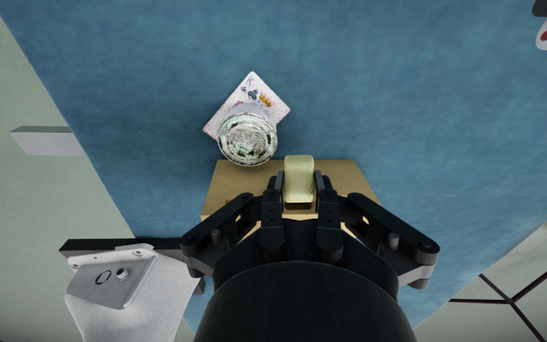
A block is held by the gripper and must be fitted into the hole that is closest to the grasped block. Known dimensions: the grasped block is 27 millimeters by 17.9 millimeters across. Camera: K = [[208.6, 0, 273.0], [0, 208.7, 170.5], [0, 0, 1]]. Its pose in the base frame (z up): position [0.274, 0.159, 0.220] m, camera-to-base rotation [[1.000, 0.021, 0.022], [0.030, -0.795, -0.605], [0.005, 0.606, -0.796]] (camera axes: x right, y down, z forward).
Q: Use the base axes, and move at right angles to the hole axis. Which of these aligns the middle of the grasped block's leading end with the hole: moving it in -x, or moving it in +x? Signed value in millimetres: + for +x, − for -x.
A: 0
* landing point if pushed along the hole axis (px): (298, 202)
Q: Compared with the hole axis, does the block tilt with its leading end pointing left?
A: no
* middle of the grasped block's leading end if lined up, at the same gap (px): (298, 199)
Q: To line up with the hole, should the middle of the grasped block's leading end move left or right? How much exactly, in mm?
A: 0 mm
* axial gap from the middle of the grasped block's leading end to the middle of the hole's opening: 4 mm
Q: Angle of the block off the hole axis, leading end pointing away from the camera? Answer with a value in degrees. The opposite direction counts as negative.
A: -13.9
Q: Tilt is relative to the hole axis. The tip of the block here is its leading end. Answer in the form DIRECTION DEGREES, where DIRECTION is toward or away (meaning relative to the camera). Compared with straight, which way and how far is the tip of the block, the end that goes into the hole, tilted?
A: toward 13.9
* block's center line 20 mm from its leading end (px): (298, 180)
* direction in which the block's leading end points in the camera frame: [0.05, 0.92, 0.38]
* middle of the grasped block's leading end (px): (299, 199)
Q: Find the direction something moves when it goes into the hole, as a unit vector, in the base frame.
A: [0.00, -1.00, 0.00]
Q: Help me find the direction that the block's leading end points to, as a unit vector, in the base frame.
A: [0.08, -0.96, 0.26]
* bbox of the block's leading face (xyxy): [285, 195, 312, 203]
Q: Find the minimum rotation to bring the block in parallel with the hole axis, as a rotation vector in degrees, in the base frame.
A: [15, 0, -5]
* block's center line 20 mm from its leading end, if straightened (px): (301, 183)
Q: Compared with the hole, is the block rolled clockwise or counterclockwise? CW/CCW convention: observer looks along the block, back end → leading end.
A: clockwise
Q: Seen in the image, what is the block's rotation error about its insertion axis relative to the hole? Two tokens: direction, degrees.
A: clockwise 6.7
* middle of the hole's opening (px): (298, 202)
